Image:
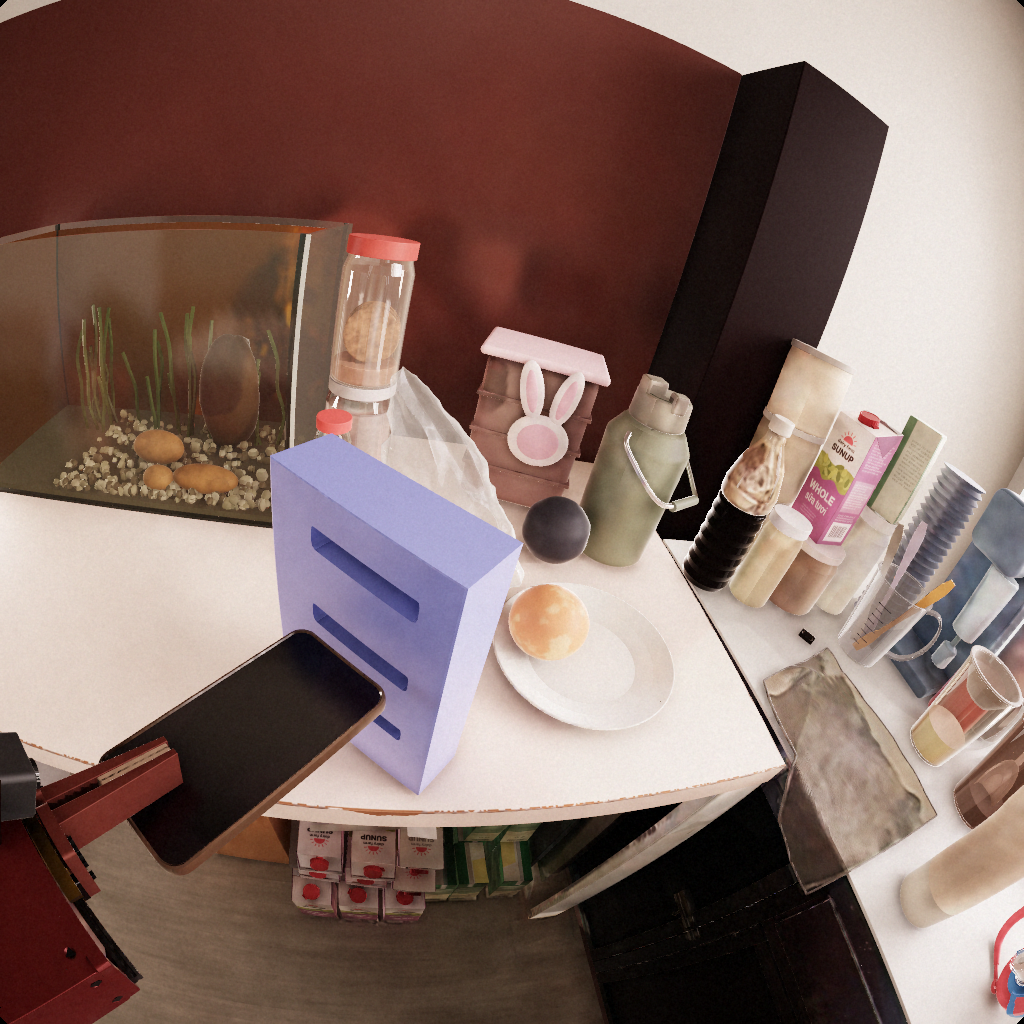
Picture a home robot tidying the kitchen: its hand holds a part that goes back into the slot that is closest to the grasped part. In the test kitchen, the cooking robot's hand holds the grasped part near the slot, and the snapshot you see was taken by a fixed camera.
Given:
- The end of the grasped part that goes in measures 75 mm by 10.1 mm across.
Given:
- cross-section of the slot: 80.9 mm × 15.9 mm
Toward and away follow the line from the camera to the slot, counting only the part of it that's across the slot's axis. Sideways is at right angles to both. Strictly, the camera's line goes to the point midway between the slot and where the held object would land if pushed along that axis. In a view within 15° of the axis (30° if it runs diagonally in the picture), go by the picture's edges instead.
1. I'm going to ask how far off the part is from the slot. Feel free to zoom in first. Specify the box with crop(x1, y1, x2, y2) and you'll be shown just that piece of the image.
crop(0, 370, 540, 910)
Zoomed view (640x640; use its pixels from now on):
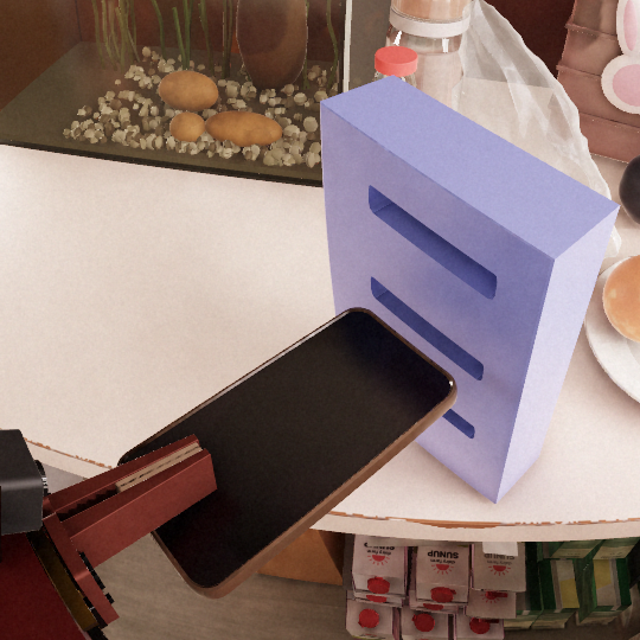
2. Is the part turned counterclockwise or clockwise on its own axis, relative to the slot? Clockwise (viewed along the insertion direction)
Counterclockwise
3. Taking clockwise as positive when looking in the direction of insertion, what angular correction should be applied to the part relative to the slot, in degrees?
1.8°
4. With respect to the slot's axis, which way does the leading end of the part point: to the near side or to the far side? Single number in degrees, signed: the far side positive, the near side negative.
+1.0
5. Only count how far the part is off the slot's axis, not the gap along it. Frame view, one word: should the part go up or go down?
up
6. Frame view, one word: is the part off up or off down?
down
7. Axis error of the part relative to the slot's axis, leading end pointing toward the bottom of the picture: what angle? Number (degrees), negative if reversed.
+0.6
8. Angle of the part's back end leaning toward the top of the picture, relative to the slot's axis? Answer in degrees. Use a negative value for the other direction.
+0.6
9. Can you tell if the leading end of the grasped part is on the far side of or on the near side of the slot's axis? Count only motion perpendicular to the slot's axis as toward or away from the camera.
Near side
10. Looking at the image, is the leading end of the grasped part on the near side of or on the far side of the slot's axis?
Near side
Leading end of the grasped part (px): x=409, y=346
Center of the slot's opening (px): x=423, y=328
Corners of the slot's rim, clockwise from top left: x=370, y=274, x=484, y=365, x=481, y=383, x=371, y=295
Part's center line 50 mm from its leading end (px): x=333, y=403
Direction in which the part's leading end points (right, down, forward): [0.51, -0.35, 0.79]
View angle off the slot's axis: 62.5°
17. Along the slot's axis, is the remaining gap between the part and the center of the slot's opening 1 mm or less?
No
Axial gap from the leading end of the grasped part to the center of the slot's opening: 15 mm
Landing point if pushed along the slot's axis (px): x=430, y=330
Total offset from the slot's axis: 6 mm
